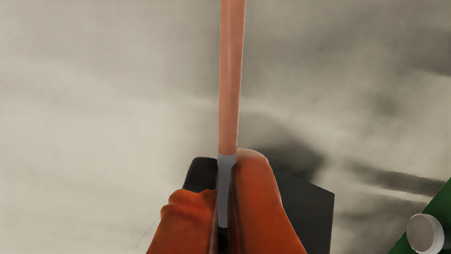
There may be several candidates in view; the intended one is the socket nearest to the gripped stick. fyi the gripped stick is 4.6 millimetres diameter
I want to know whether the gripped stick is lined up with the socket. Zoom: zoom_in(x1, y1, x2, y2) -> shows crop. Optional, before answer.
zoom_in(200, 134, 320, 254)
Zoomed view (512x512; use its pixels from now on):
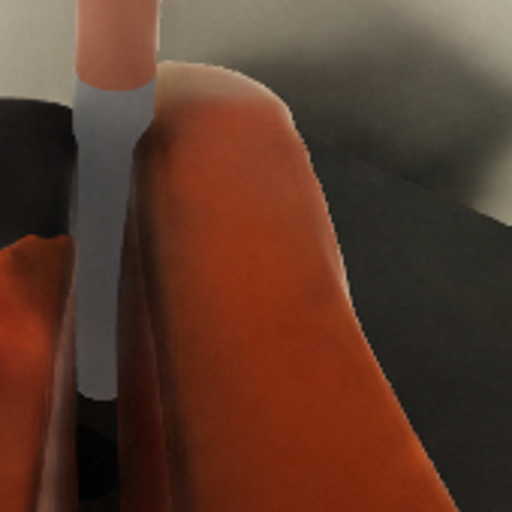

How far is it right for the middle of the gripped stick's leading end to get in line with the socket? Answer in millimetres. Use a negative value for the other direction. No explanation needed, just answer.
0

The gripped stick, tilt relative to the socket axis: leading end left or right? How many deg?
11.5° right
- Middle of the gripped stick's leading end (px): (102, 384)
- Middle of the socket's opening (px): (82, 461)
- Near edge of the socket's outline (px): (69, 496)
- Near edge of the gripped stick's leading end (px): (92, 411)
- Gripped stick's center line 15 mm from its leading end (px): (109, 209)
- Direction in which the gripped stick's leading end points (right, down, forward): [-0.03, 0.86, 0.51]
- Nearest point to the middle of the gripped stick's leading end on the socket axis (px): (109, 384)
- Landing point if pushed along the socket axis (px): (75, 461)
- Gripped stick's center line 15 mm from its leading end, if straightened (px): (160, 216)
